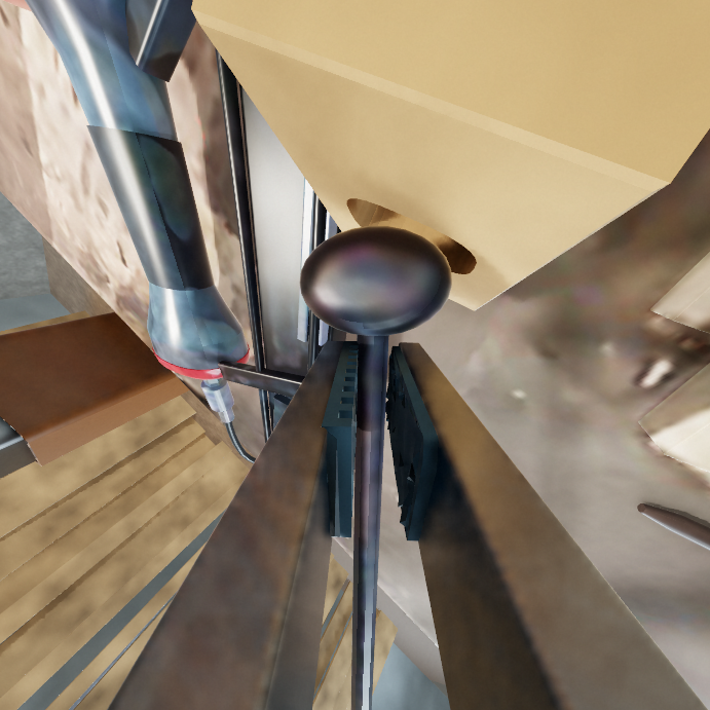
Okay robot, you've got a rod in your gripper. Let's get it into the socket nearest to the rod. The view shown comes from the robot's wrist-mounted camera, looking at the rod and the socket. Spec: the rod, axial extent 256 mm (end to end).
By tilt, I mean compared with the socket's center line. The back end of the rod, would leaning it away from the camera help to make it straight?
Yes
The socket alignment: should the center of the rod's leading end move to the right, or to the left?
right
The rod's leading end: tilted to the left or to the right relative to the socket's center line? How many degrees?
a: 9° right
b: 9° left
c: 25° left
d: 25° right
c
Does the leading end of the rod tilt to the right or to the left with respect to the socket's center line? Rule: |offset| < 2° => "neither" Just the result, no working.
left
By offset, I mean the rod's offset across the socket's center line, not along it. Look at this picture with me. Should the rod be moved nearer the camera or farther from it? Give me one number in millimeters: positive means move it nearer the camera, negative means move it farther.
-9.0 mm
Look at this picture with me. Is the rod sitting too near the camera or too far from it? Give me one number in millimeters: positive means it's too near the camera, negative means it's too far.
+9.0 mm
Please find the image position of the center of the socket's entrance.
[409, 239]
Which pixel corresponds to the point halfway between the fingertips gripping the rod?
[371, 380]
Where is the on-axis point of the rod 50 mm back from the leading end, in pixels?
[369, 416]
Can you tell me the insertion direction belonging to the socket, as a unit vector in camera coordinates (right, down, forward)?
[0.45, -0.86, -0.24]
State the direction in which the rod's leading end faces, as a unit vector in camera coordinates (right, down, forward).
[0.02, -0.97, -0.24]
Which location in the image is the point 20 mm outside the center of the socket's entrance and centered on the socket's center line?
[377, 304]
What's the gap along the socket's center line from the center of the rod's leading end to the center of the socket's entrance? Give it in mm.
5.5 mm
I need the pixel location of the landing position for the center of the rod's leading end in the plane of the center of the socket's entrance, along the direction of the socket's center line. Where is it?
[385, 210]
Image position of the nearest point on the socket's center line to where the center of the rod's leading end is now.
[400, 258]
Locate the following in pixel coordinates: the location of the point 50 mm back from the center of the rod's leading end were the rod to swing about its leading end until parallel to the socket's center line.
[299, 397]
